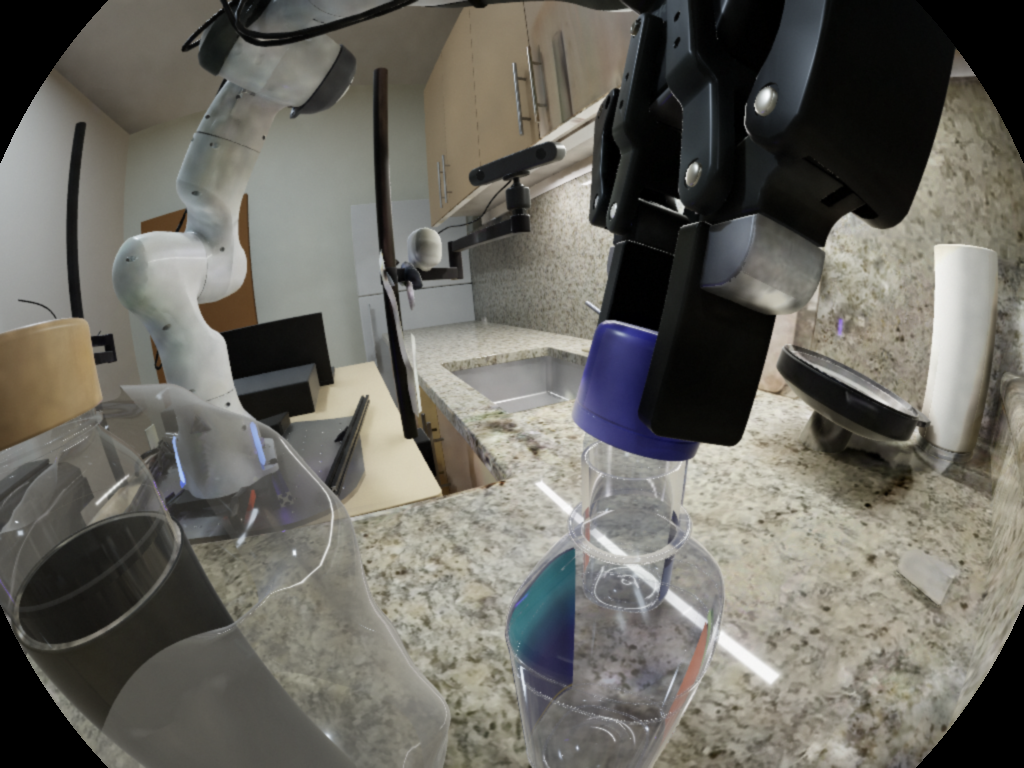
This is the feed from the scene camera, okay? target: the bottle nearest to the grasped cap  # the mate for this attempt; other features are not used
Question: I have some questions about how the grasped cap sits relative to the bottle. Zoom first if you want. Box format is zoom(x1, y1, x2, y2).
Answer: zoom(520, 350, 750, 580)
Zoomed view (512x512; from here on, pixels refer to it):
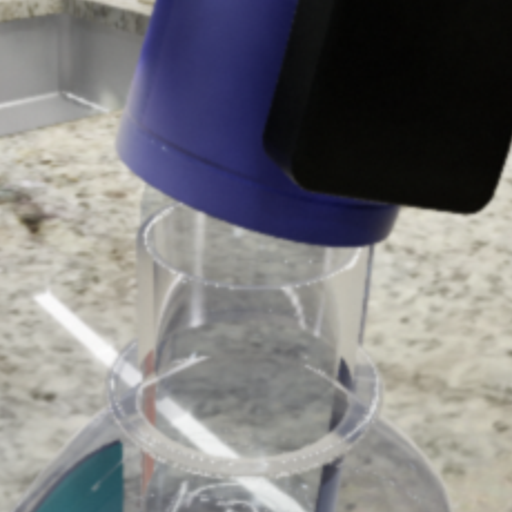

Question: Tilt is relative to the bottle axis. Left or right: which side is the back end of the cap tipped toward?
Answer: Right

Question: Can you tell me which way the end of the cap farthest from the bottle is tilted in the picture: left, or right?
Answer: Right

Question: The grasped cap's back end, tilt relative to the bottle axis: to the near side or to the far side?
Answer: Far side

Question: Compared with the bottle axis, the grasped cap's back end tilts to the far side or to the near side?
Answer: Far side

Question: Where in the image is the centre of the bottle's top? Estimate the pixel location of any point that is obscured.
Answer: [253, 235]

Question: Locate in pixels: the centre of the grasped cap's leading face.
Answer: [254, 182]

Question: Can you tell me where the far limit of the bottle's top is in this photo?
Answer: [255, 188]

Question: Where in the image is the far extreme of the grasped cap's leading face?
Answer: [251, 145]

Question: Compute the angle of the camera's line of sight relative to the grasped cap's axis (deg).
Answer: 74

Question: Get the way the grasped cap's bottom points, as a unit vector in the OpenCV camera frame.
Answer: [-0.22, 0.95, 0.24]

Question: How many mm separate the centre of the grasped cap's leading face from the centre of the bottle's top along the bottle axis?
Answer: 6.1 mm

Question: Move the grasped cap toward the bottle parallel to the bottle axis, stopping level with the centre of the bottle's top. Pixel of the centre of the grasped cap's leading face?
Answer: [252, 235]
